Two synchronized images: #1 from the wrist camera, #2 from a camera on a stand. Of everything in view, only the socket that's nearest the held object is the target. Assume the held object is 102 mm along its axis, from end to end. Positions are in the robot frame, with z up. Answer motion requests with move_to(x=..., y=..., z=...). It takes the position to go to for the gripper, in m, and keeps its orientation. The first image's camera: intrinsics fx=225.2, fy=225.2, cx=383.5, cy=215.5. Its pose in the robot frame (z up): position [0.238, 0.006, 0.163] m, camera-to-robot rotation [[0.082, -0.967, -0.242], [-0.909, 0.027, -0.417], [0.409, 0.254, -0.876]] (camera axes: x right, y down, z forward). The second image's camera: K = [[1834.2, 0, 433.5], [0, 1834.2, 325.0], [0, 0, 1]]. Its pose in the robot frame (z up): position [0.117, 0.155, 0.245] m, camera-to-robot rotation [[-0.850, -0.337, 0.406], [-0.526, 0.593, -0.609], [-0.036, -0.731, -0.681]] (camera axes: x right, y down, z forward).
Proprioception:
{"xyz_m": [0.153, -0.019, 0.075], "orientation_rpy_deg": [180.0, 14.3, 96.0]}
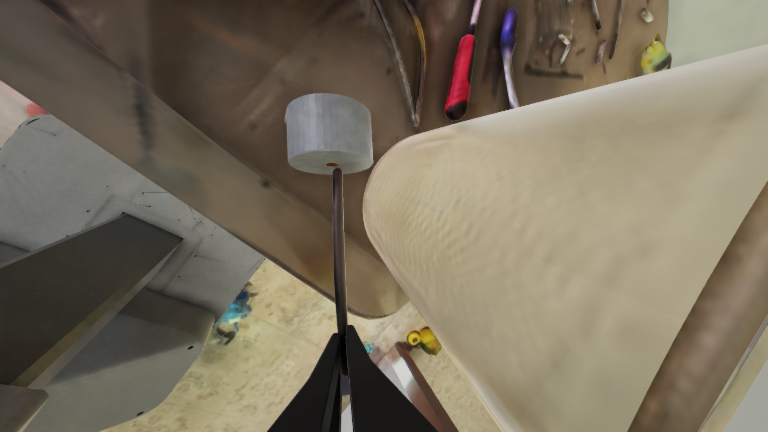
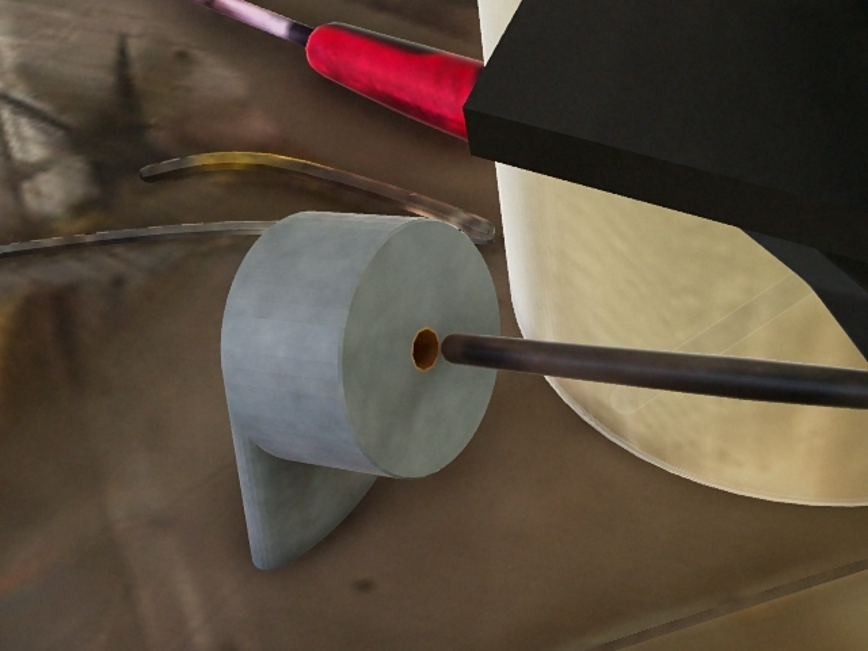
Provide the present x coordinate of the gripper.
0.153
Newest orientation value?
[180.0, 14.3, 96.0]
